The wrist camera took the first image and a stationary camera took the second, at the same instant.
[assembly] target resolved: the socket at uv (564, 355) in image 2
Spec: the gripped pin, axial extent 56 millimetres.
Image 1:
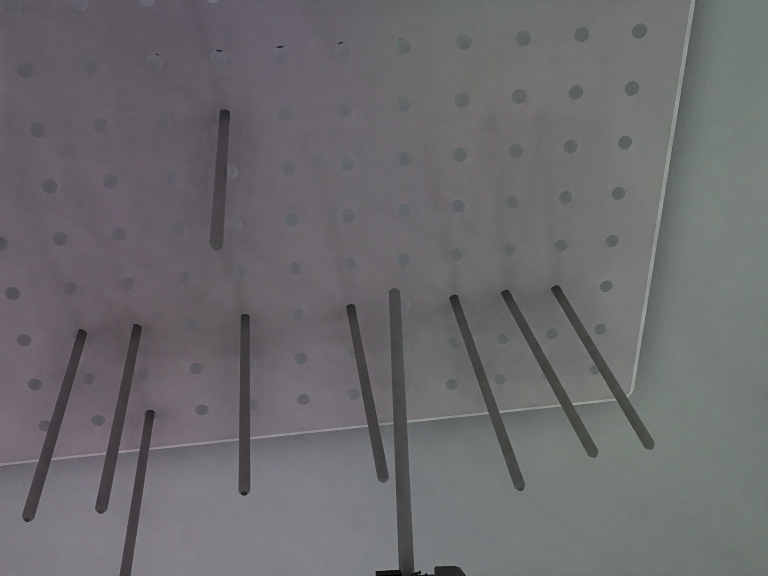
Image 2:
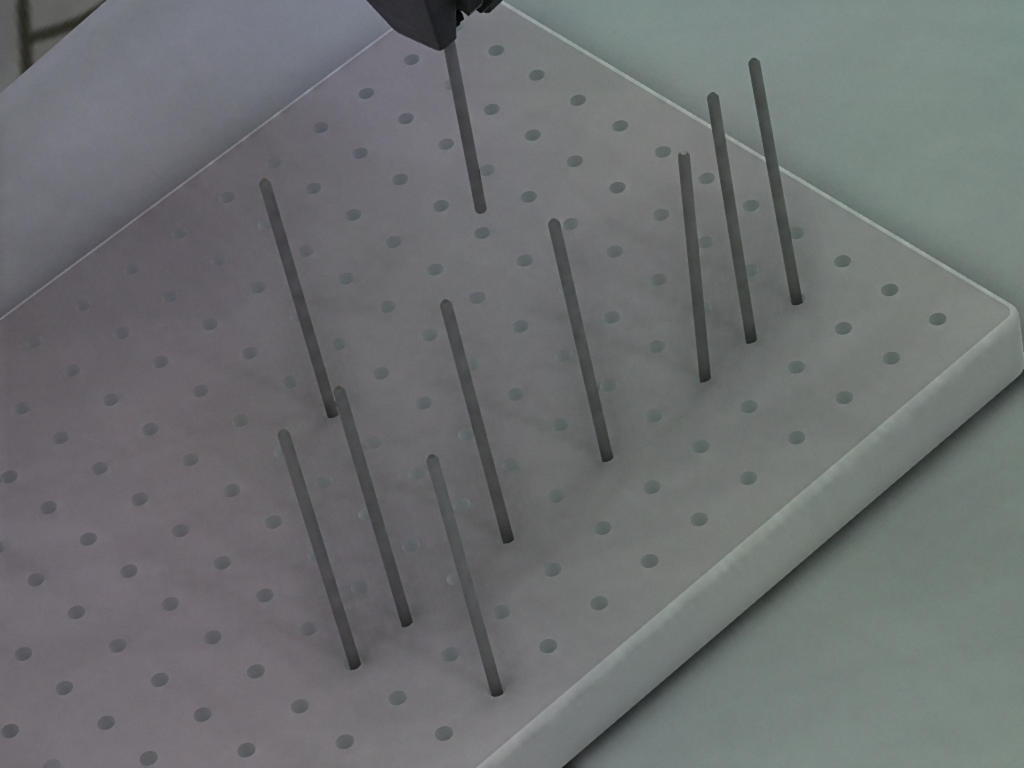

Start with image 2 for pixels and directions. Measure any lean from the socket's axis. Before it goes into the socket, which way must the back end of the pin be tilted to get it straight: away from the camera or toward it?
The back end must be tilted 14° away from the camera.

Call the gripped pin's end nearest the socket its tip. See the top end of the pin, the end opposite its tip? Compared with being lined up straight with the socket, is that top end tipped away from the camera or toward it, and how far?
Toward the camera, 14 degrees.

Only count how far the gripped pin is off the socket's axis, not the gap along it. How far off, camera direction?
1 mm too close to the camera.

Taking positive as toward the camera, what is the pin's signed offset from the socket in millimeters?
+1 mm

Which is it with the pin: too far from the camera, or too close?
Too close to the camera, 1 mm.

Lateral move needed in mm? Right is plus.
7 mm

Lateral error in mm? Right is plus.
-7 mm

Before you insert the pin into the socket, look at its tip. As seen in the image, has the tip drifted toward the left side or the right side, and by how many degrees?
The left side, 2 degrees

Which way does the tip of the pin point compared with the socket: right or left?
Left
